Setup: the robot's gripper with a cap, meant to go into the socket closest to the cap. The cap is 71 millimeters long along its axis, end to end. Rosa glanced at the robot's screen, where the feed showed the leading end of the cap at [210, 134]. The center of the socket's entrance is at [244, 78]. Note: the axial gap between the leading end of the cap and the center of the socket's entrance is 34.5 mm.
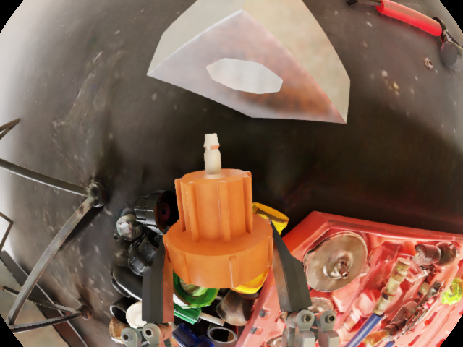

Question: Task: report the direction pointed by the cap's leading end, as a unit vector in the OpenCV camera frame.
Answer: [-0.06, -0.99, -0.16]
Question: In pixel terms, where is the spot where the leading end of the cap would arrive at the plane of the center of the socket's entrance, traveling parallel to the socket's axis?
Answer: [226, 74]
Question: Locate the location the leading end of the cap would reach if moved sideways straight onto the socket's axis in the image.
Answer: [229, 138]
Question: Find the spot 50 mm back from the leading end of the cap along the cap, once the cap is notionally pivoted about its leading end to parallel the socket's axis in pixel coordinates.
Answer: [191, 224]
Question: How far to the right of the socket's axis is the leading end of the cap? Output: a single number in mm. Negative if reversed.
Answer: -10.1
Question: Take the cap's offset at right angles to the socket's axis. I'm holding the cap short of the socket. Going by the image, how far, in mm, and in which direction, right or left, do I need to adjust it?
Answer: 10.1 mm, right
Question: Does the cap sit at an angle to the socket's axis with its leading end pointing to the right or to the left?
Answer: left
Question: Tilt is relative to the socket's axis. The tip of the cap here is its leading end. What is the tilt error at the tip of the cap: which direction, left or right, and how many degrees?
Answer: Left, 17°
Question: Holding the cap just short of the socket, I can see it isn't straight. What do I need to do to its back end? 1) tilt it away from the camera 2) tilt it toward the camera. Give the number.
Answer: 2
